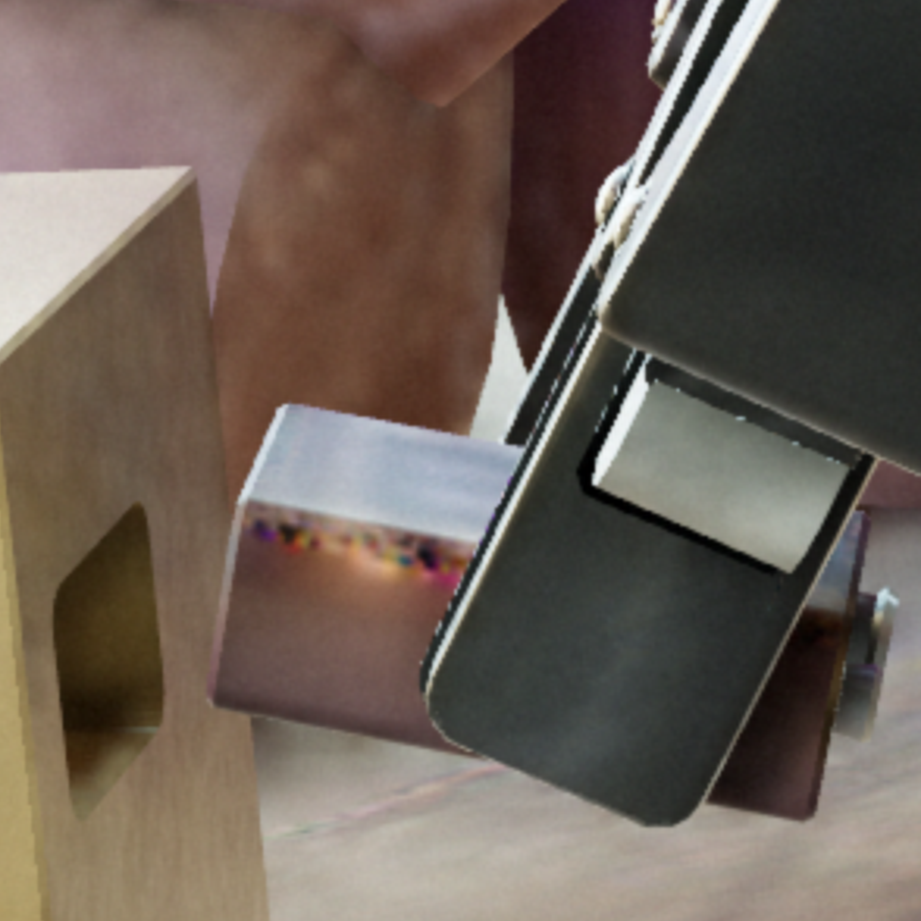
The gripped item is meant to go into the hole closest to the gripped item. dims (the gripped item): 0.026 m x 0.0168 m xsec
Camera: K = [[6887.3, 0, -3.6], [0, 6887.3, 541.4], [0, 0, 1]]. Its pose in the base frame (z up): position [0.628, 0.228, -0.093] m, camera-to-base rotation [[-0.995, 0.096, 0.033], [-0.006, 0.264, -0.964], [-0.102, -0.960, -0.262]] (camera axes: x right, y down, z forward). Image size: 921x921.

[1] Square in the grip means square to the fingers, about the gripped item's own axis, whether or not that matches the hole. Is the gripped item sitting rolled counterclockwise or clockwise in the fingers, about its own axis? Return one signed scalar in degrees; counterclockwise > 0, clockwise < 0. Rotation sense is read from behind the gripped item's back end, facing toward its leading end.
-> -4.0
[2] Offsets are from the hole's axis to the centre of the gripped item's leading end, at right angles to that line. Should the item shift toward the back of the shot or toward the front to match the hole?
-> Toward the front
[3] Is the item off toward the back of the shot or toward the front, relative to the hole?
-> Toward the back
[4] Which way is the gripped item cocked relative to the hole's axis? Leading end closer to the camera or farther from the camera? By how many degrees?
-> Closer, 10.0 deg
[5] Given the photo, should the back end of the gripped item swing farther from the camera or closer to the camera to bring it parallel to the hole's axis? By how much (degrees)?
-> Closer, 10.0 deg
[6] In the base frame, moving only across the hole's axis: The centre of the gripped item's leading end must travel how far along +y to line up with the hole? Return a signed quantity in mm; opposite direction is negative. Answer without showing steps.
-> 6.3
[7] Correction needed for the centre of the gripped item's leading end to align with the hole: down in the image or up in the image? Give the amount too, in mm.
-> Down, 7.8 mm
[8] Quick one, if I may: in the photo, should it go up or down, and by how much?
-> Down, 7.8 mm
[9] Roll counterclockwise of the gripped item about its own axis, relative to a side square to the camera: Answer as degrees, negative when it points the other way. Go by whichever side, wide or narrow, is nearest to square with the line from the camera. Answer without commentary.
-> 21.2
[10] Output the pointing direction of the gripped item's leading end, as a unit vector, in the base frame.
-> [0.96, -0.16, 0.25]
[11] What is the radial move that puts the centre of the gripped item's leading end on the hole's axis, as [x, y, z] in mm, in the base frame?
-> [1.7, 6.3, -6.2]
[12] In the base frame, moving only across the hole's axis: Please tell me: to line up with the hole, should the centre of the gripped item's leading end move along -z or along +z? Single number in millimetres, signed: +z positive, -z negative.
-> -6.2
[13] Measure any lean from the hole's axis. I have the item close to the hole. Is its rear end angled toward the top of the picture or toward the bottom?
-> Bottom
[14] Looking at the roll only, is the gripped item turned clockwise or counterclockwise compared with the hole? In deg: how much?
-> Counterclockwise, 3.0 deg
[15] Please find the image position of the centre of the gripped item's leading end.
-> (243, 551)
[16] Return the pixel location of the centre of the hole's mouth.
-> (110, 659)
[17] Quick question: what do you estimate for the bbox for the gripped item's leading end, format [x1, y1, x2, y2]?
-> [200, 390, 284, 718]
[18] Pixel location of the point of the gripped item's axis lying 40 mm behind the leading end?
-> (776, 654)
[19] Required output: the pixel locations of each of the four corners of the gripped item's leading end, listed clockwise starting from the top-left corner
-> (284, 390), (251, 595), (200, 718), (234, 506)
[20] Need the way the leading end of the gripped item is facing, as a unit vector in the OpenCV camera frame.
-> [-0.97, -0.19, 0.12]
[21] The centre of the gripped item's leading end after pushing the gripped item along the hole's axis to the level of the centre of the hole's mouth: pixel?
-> (124, 554)
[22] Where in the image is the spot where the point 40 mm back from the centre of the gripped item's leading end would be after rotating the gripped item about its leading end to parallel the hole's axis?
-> (776, 540)
